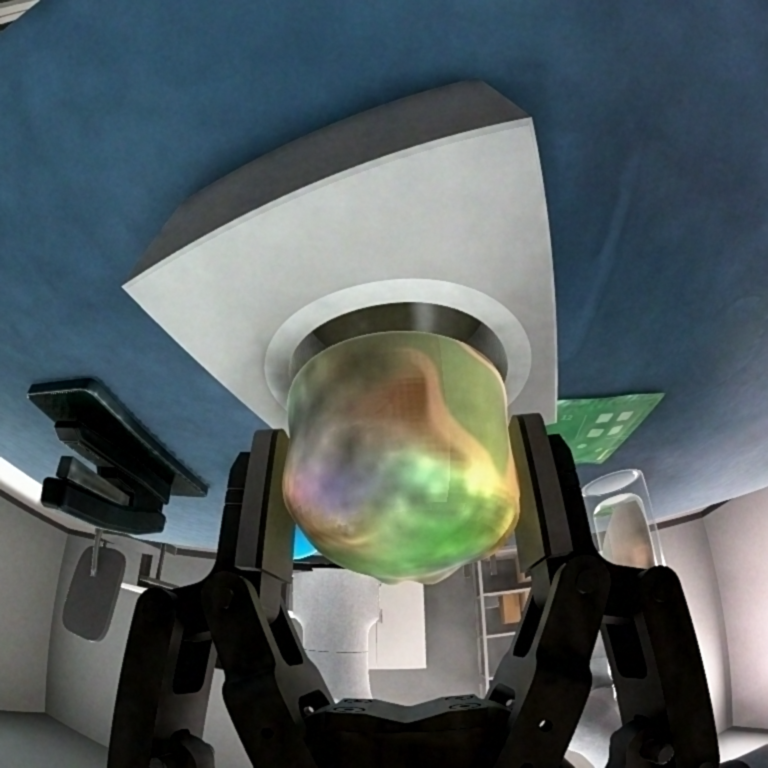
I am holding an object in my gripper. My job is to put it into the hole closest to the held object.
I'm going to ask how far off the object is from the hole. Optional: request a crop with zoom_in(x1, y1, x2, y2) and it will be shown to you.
zoom_in(90, 210, 550, 670)
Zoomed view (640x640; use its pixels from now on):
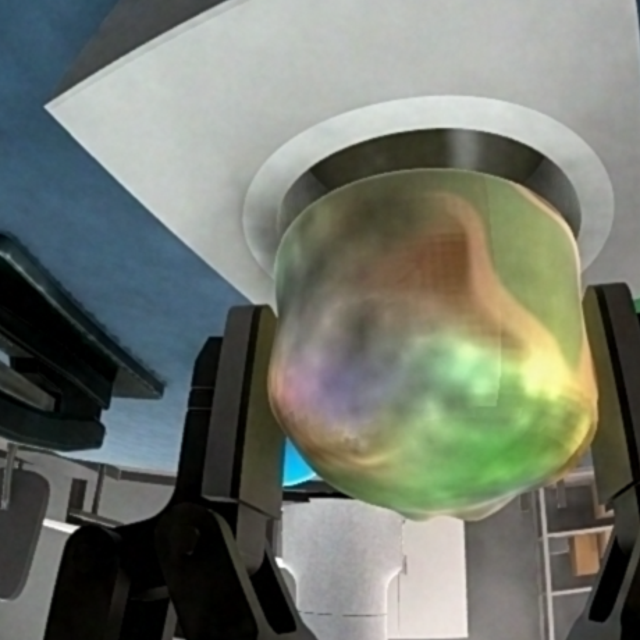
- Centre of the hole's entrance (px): (429, 241)
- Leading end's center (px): (425, 264)
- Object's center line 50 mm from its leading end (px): (435, 508)
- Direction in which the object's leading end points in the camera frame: [-0.02, -0.79, 0.61]
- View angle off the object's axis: 55 degrees
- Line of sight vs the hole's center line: 53 degrees
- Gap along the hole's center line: 2.6 mm
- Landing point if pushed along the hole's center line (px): (425, 254)
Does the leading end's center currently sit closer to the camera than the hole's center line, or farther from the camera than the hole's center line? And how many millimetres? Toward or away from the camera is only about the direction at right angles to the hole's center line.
Farther, 4.5 mm
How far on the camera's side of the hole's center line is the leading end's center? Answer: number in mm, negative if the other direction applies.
-4.5
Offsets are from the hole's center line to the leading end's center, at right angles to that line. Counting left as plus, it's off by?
0.9 mm
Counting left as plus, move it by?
-0.9 mm
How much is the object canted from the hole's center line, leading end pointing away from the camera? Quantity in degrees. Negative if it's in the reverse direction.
+1
